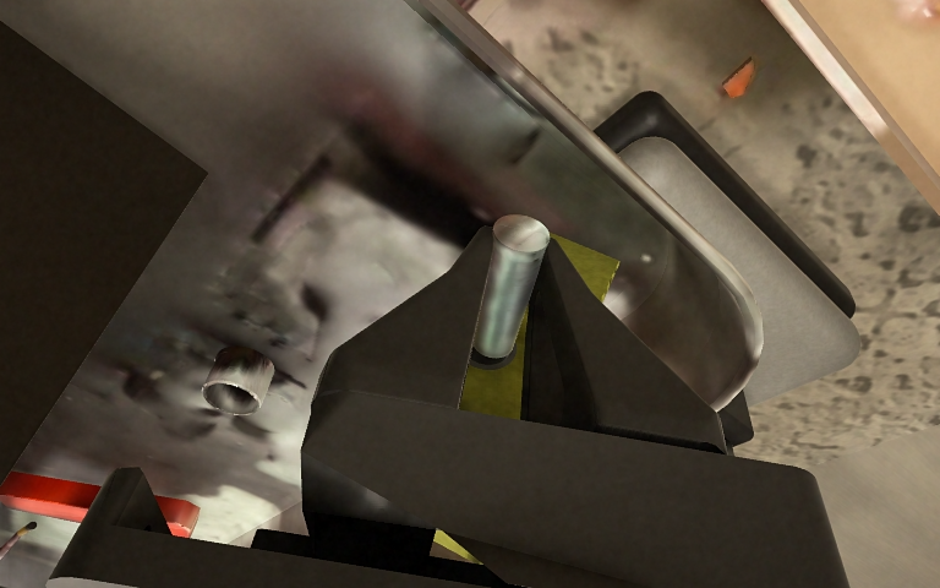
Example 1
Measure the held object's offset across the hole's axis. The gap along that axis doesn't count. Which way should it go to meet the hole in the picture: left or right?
Left

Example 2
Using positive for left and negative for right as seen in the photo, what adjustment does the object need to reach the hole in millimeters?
+2 mm

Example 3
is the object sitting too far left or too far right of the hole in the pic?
too far right
